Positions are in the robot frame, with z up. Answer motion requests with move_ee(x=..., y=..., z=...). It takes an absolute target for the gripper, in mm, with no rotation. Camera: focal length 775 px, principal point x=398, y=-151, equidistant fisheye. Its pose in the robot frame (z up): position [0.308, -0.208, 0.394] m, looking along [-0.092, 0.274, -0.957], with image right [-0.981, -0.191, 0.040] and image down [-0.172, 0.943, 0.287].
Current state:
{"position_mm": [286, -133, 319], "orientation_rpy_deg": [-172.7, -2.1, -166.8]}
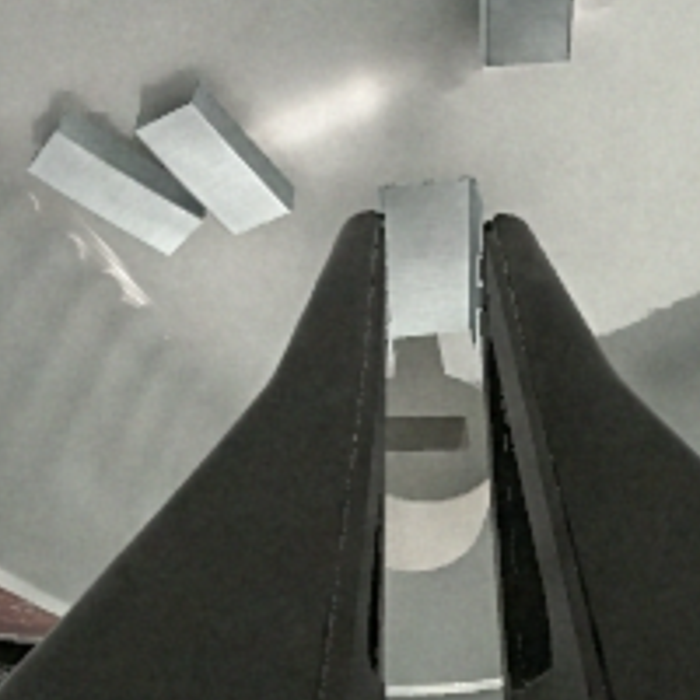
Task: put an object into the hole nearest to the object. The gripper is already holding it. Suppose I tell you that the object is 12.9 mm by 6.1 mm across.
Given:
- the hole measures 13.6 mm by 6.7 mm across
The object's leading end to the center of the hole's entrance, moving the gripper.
move_ee(x=284, y=-117, z=326)
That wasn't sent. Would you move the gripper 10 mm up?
move_ee(x=286, y=-133, z=329)
